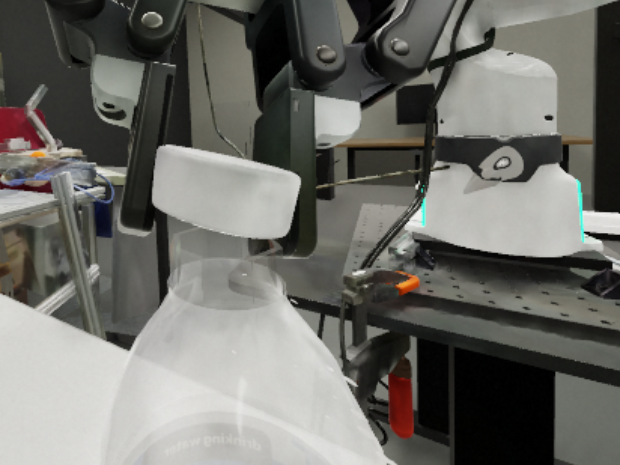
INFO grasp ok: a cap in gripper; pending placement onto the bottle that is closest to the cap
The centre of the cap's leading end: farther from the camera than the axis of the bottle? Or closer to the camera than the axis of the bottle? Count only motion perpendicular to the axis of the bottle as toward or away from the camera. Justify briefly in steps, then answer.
Leading end at [214, 213], bottle at [222, 240]
Gap along the axis ≈ 6.5 mm
Pushed straight on, it lands at [215, 243]
Its miss has a component of 3.3 px closer to the camera
Scale that way ≈ 1.57 px/mm
Offset = 3.3 / 1.57 = 2.1 mm
Answer: closer

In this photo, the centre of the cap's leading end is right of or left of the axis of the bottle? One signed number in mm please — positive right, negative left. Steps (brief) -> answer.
Leading end at [214, 213], bottle at [222, 240]
Gap along the axis ≈ 6.5 mm
Pushed straight on, it lands at [215, 243]
Its miss has a component of 6.9 px left
Scale that way ≈ 4.73 px/mm
Offset = 6.9 / 4.73 = 1.5 mm
Answer: -1.5

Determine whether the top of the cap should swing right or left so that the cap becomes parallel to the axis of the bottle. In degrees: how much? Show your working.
Leading end at [214, 213]
10 mm back along its center line: [224, 167]
If it were straight, that would be at [212, 166]
The difference has a component of 12.3 px right
At about 4.85 px/mm, that's 12.3 / 4.85 = 2.5 mm
Its top leans asin(2.5 / 10) = 14° that way, so its leading end points left
Answer: 14 degrees left
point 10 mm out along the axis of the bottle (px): [220, 195]
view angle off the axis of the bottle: 71 degrees
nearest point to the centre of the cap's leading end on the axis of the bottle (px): [221, 211]
